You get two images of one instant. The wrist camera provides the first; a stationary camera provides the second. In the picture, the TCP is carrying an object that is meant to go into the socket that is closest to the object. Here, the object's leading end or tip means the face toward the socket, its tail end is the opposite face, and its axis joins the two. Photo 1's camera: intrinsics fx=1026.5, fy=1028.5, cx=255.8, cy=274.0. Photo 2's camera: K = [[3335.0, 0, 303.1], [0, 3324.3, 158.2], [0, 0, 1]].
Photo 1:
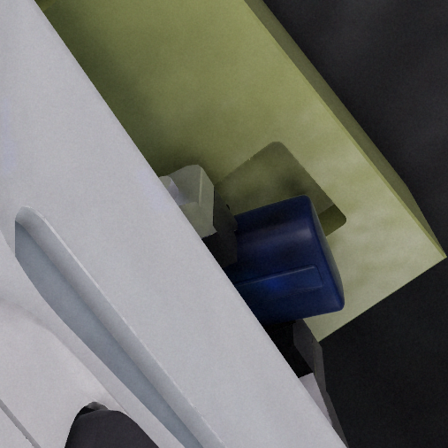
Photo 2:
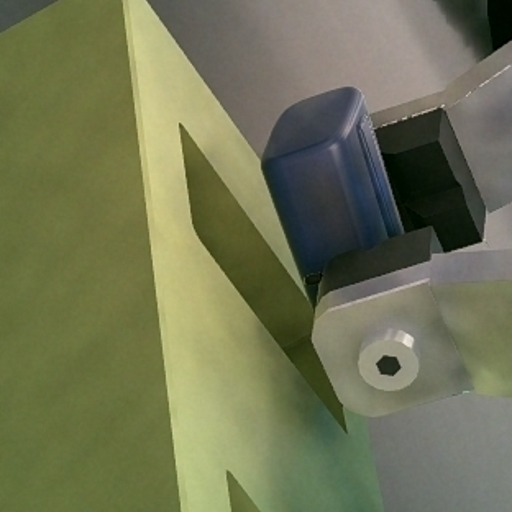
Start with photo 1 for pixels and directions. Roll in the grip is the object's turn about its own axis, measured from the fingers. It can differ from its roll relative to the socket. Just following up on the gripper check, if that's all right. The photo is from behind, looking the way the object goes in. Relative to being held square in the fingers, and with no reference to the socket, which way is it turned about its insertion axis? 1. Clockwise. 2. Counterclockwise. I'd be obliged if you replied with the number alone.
1
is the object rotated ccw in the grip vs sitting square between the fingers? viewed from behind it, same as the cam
no
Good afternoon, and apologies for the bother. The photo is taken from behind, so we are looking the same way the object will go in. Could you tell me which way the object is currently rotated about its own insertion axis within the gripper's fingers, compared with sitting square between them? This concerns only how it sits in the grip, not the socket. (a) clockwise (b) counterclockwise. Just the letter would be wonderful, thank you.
a
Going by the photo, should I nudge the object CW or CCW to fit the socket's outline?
Nudge it 16° CCW.
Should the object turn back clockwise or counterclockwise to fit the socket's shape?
counterclockwise
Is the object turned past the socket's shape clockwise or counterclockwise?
clockwise
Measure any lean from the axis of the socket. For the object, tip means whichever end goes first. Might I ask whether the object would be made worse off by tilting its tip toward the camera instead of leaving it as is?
No
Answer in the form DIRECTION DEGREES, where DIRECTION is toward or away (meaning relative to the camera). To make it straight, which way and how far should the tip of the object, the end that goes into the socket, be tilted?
toward 5
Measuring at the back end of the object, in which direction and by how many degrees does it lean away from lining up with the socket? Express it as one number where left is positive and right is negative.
+13°
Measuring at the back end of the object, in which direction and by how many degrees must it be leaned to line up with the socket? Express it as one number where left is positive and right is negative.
-13°
